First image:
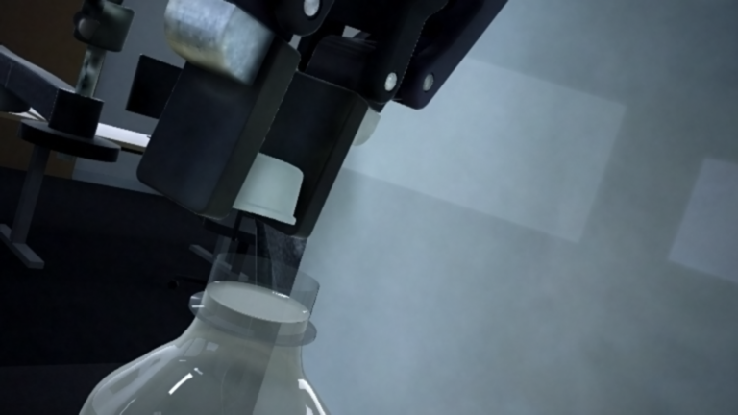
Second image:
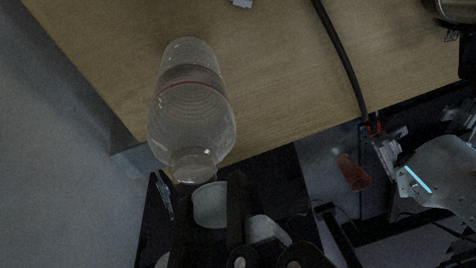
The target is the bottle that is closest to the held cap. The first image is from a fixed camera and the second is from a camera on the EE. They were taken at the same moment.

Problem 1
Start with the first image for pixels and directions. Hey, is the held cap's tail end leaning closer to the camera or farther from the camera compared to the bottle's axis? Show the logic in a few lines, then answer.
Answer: If it were straight, the held cap would be seen about 82° from end-on
It's seen about 90° from end-on
Its tail end leans 90 - 82 = 8° farther from the camera, so its leading end points closer to the camera
Answer: farther

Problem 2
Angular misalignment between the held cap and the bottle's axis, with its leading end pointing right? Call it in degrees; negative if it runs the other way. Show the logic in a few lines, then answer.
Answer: Leading end at [232, 207]
10 mm back along its center line: [245, 164]
If it were straight, that would be at [245, 164]
The difference has a component of 0.4 px left
At about 4.56 px/mm, that's 0.4 / 4.56 = 0.1 mm
Its tail end leans asin(0.1 / 10) = 1° that way, so its leading end points right
Answer: 1

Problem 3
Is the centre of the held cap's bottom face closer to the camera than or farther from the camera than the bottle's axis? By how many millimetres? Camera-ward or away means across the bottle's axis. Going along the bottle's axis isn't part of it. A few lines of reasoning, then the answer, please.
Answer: The first image: leading end at [232, 207], bottle at [259, 300]
The second image: leading end at [219, 195], bottle at [194, 170]
Let g be the gap along the axis, d the offset away from the first image's camera, and s the offset to the right in the first image
s ≈ -11.9 mm
In the first image it looks 18.1 mm out along the axis: 0.96 g + 0.28 d + 0.01 s = 18.1
In the second image it looks 14.0 mm out along the axis: 0.72 g + 0.67 d - 0.15 s = 14.0
Solving: g = 19.9 mm, d = -3.2 mm
Answer: 3.2 mm closer

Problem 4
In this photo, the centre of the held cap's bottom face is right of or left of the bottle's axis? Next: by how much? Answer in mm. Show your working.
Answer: Leading end at [232, 207], bottle at [259, 300]
Gap along the axis ≈ 20.0 mm
Pushed straight on, it lands at [207, 291]
Its miss has a component of 52.4 px left
Scale that way ≈ 4.39 px/mm
Offset = 52.4 / 4.39 = 11.9 mm
Answer: 11.9 mm left

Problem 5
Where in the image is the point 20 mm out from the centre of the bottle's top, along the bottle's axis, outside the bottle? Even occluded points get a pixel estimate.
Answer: [283, 220]

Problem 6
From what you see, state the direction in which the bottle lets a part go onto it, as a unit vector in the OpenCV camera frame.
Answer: [-0.31, 0.95, 0.08]

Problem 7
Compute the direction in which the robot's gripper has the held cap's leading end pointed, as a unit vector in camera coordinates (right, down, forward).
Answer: [-0.27, 0.96, -0.07]

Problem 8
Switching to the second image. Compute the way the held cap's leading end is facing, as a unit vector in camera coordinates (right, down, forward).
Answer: [-0.14, -0.72, 0.68]

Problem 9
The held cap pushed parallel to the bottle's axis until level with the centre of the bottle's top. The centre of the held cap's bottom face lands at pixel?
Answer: [215, 168]
